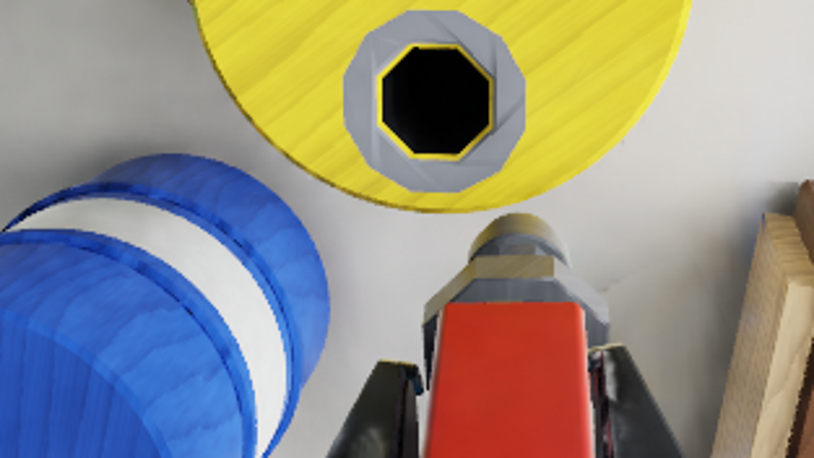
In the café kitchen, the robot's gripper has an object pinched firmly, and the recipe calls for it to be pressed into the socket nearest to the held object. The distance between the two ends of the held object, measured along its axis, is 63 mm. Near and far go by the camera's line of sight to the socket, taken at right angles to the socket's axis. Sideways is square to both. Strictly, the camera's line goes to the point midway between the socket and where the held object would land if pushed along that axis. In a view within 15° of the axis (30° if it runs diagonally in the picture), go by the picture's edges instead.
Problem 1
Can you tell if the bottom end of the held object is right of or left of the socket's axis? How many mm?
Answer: Right, 16.5 mm
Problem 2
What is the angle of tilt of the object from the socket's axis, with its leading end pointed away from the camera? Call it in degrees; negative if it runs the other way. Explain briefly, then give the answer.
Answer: Leading end at (519,247)
30 mm back along its center line: (515,393)
If it were straight, that would be at (492,339)
The difference has a component of 41.0 px farther from the camera
At about 9.48 px/mm, that's 41.0 / 9.48 = 4.3 mm
Its rear end leans asin(4.3 / 30) = 8° that way, so its leading end points closer to the camera
Final answer: -8
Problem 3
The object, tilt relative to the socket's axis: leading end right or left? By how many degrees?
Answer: Left, 9°
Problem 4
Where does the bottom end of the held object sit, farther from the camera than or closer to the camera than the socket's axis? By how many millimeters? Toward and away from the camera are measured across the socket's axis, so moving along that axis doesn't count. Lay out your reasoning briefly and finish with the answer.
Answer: Leading end at (519,247), socket at (434,103)
Gap along the axis ≈ 4.0 mm
Pushed straight in, it lands at (521,237)
Its miss has a component of 81.5 px farther from the camera
Scale that way ≈ 8.01 px/mm
Offset = 81.5 / 8.01 = 10.2 mm
Final answer: Farther, 10.2 mm
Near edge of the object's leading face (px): (538,212)
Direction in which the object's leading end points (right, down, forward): [0.05, -0.48, 0.88]
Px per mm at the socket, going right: 8.4
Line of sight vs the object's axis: 29°
